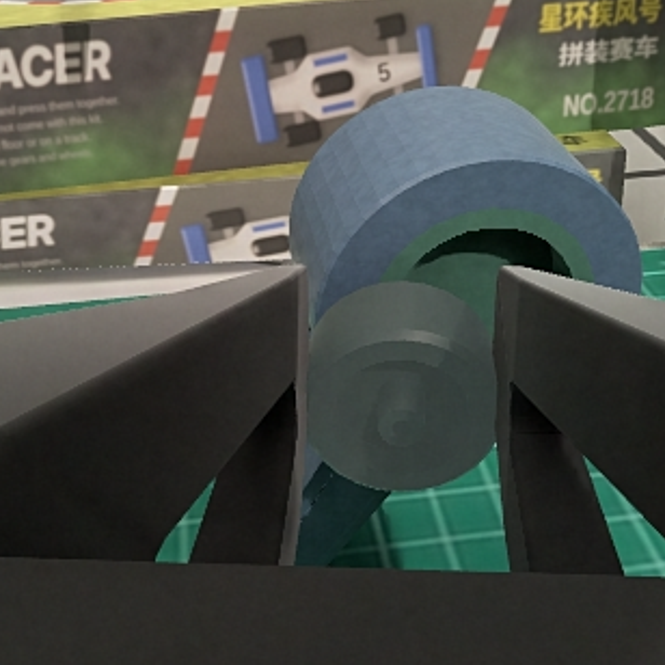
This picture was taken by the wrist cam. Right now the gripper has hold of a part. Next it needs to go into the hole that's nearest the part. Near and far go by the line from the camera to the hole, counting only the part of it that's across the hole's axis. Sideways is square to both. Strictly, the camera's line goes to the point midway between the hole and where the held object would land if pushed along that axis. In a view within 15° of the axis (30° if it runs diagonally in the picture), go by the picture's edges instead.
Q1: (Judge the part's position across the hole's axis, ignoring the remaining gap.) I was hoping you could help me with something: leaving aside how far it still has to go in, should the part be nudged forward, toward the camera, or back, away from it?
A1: back
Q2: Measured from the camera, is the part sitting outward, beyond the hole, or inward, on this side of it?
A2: Inward
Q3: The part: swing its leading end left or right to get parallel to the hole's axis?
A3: left
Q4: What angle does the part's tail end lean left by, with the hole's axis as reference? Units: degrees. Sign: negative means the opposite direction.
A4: +11
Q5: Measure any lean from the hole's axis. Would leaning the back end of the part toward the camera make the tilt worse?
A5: Yes
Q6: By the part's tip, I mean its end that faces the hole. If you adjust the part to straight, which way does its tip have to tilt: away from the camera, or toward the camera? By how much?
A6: Toward the camera, 6 degrees
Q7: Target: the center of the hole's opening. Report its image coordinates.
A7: (482, 313)
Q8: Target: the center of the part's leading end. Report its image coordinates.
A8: (400, 358)
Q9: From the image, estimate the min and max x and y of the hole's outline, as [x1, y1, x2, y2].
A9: [389, 228, 574, 391]
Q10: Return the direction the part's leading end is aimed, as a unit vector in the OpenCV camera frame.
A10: [0.06, -0.45, 0.89]
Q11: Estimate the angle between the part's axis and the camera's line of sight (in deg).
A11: 35
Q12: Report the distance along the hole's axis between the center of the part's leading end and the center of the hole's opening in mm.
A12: 8.9 mm
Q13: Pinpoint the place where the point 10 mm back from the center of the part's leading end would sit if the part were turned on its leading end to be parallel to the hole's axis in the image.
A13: (422, 412)
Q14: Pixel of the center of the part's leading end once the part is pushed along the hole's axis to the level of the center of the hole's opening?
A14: (383, 315)
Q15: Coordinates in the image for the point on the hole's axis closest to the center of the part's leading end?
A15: (506, 354)
